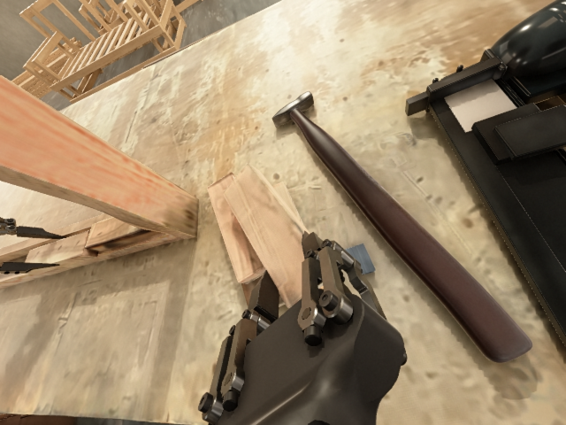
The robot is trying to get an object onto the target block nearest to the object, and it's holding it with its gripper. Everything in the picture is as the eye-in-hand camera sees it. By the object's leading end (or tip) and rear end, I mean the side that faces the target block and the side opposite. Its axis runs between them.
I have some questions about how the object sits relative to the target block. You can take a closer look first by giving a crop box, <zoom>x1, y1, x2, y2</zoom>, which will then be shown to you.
<zoom>130, 130, 390, 390</zoom>
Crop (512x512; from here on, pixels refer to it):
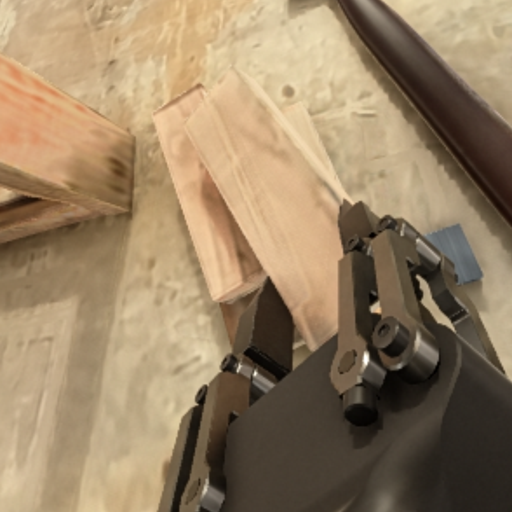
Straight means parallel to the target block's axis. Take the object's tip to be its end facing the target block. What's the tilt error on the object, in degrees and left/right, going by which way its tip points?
14° right
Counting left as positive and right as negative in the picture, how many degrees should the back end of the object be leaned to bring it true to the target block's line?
-14°
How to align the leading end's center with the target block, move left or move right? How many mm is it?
1 mm right
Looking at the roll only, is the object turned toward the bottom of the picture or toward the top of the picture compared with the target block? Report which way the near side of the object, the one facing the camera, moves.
Up
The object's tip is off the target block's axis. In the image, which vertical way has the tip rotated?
Up
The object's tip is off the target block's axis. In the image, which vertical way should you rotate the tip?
Down
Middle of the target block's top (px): (308, 205)
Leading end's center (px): (288, 190)
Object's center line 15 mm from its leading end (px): (273, 186)
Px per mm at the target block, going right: 1.5
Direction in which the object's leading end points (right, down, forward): [0.52, 0.24, 0.82]
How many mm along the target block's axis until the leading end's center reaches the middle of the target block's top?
Can't tell exactly at this size: probably 32 to 59 mm. A closer look would settle it.
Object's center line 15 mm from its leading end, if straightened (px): (279, 182)
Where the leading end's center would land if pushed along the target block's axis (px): (307, 208)
